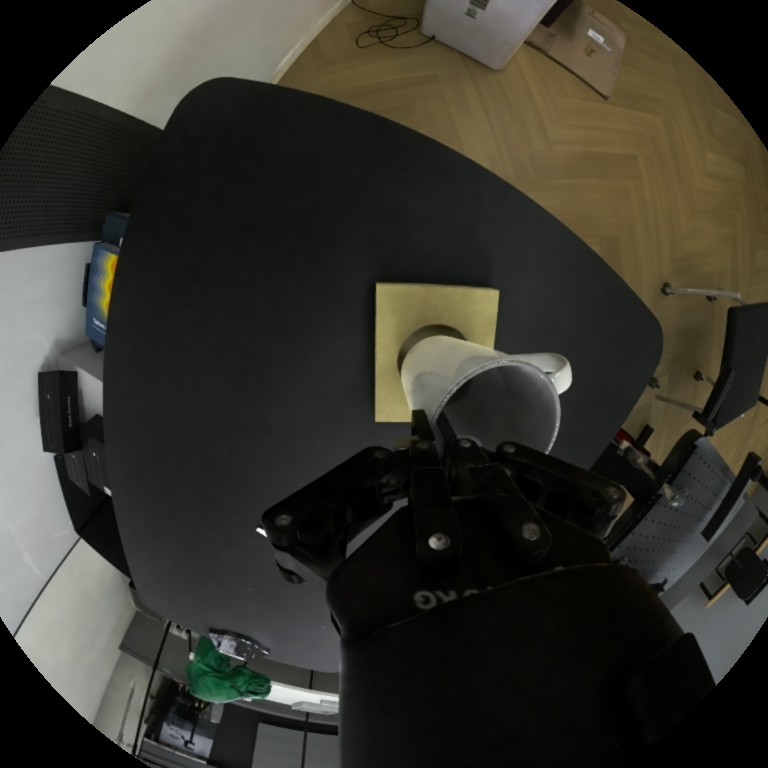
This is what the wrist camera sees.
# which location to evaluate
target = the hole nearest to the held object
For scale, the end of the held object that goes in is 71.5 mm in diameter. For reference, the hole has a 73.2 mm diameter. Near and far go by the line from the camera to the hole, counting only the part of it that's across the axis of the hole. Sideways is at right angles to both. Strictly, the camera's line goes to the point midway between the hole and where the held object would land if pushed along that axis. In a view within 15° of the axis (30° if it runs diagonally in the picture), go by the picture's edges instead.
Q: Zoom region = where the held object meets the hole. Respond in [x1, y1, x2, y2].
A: [360, 300, 570, 510]
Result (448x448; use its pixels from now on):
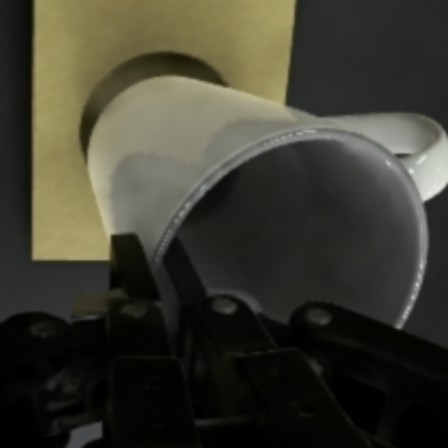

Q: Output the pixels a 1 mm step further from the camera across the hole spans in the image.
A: 2.1

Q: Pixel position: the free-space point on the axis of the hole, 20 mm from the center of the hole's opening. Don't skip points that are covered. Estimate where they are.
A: (170, 148)

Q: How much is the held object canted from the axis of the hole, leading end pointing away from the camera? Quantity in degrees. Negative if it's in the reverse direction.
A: 1

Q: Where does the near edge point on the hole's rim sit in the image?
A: (124, 61)

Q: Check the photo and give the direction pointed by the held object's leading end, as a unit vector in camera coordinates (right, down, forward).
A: [-0.11, -0.31, 0.95]

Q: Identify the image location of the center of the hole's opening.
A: (162, 133)

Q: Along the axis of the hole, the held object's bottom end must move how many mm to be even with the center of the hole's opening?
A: Can't tell exactly from this far: about 0 to 22 mm. A closer look would help.

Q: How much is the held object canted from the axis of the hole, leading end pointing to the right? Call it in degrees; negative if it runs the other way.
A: -7

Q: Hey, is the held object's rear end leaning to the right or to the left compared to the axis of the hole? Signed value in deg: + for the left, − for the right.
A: -7

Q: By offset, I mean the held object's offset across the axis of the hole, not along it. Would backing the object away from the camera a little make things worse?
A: Yes

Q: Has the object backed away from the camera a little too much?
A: Yes

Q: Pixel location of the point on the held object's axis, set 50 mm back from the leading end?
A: (202, 191)

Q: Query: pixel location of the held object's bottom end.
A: (165, 153)

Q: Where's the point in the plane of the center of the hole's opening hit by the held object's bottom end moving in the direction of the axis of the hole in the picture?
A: (161, 146)

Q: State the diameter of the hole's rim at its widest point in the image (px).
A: 164 px

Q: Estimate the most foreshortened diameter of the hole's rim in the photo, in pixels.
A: 153 px

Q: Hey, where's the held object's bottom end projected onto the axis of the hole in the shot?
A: (166, 140)

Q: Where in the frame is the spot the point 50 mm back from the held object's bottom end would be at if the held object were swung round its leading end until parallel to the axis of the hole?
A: (190, 201)

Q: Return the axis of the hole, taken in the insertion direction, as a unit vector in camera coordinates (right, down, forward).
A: [-0.02, -0.38, 0.92]
